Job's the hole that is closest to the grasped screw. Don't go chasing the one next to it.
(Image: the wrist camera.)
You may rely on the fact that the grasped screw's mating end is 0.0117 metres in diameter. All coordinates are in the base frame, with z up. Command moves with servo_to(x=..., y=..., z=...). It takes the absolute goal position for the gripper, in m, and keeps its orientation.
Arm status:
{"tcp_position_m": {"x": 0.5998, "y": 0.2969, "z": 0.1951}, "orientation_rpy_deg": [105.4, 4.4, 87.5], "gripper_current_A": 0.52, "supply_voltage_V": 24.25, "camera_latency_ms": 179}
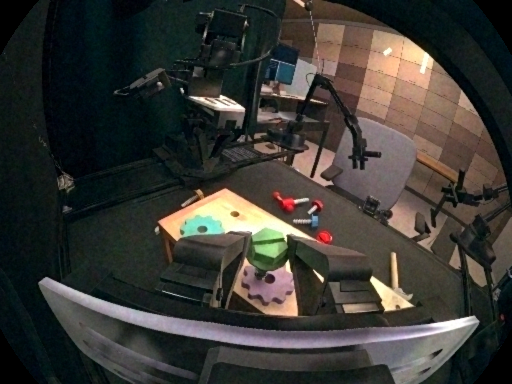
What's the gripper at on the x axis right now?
0.5998 m
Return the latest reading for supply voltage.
24.25 V
